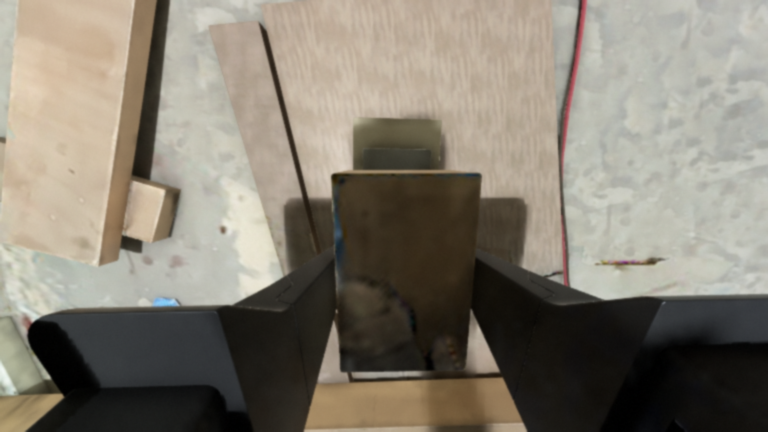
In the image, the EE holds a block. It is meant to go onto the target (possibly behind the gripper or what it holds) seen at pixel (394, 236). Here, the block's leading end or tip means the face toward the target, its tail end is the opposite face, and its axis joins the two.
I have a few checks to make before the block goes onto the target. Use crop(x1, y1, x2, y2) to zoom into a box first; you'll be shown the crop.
crop(280, 110, 560, 390)
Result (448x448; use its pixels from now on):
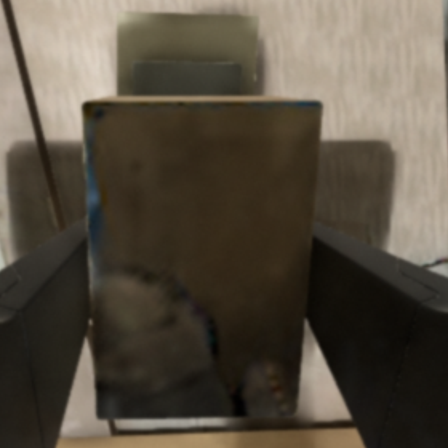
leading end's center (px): (188, 220)
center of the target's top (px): (183, 201)
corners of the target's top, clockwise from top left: (131, 59), (244, 62), (228, 324), (129, 323)
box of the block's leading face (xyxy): [105, 95, 273, 329]
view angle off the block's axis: 20 deg
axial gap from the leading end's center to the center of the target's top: 32 mm
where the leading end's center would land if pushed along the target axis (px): (182, 194)
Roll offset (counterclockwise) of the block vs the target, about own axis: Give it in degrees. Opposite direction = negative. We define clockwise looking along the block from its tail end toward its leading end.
+1
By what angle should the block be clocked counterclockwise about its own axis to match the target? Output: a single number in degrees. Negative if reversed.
-1
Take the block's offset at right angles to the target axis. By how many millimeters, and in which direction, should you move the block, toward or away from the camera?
3 mm away from the camera
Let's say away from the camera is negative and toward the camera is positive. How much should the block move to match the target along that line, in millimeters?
-3 mm
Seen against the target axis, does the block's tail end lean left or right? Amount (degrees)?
0 deg
